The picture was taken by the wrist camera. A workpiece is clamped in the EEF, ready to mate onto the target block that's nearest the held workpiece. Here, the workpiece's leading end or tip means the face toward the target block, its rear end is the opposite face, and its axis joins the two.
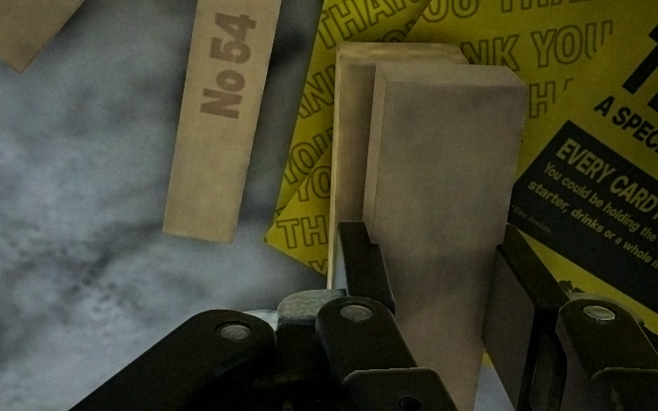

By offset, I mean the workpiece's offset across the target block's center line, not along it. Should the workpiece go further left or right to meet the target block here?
left

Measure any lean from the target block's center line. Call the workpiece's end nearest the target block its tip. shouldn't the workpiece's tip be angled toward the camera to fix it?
yes

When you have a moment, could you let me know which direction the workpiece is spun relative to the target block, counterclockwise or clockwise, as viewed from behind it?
Clockwise
